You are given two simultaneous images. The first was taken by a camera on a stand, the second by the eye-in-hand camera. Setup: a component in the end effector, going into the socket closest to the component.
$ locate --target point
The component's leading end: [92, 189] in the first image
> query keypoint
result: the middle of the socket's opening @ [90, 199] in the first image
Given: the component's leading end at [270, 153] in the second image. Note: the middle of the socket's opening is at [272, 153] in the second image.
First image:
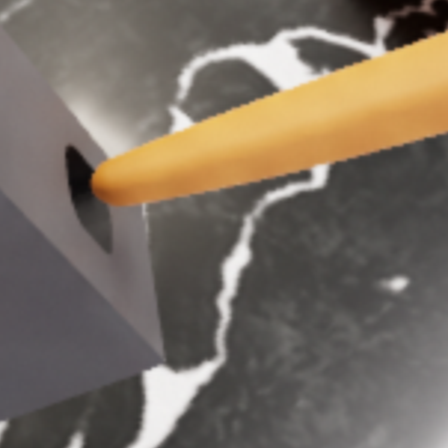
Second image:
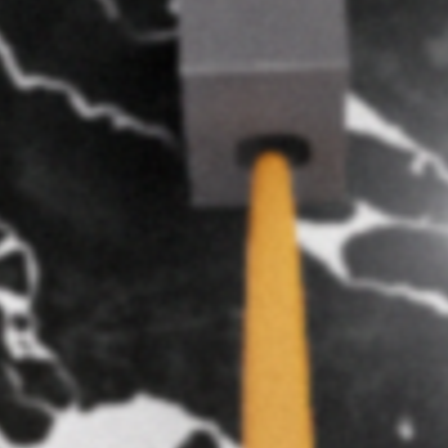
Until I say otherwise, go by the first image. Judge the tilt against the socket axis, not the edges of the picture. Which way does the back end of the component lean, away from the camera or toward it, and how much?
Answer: Away from the camera, 2 degrees.

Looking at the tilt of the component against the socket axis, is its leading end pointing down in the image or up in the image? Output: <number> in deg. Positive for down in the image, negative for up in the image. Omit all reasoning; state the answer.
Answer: -3

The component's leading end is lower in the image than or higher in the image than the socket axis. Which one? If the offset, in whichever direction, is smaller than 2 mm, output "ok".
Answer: ok

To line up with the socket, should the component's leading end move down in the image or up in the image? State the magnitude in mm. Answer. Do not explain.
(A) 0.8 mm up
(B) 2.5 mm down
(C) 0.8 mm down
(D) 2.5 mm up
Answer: C

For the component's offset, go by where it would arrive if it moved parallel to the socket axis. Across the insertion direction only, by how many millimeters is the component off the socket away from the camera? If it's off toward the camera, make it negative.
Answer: -1.3 mm

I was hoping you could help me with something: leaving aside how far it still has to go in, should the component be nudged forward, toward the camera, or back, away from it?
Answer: back

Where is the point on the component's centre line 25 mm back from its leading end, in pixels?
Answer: [362, 106]

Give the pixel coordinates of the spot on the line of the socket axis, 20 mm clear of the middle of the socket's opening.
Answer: [298, 124]

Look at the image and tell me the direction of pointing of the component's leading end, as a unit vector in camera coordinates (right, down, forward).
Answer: [-0.96, 0.29, 0.02]

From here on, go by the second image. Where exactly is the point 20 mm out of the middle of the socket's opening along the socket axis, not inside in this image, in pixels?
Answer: [278, 295]

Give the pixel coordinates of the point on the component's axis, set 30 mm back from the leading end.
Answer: [275, 380]

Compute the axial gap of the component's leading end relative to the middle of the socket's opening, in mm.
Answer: 0.9 mm

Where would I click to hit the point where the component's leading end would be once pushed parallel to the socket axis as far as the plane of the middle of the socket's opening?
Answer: [270, 147]

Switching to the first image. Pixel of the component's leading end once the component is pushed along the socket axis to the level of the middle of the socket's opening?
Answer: [82, 193]
